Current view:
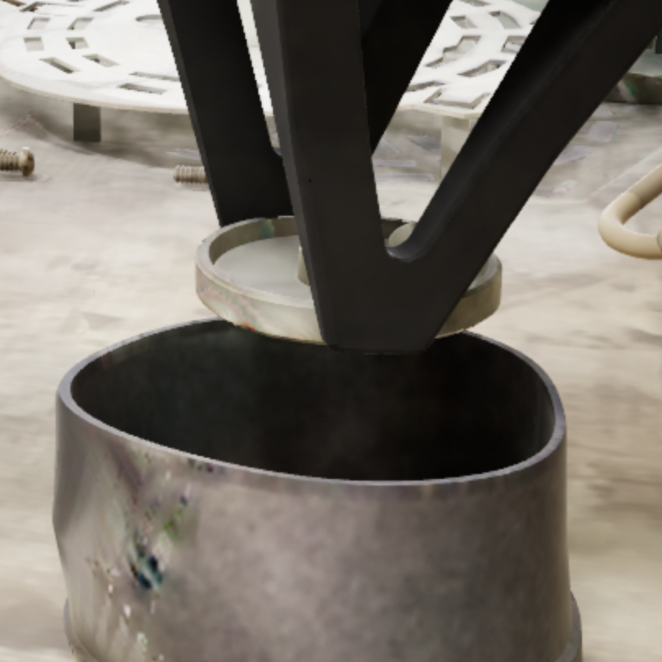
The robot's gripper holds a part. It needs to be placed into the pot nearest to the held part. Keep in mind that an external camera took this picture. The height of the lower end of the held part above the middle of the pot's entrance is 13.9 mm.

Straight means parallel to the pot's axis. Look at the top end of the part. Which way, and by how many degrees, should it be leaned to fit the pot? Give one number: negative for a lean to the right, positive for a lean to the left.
-2°

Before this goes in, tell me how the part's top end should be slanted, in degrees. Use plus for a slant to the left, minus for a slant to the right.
-2°

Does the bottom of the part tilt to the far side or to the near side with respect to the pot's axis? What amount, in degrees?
0°

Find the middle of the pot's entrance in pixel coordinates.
[318, 390]

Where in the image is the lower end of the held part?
[343, 297]

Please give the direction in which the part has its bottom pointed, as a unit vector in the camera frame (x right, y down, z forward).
[-0.01, 0.94, 0.33]

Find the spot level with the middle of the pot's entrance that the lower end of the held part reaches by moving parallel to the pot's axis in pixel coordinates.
[336, 388]
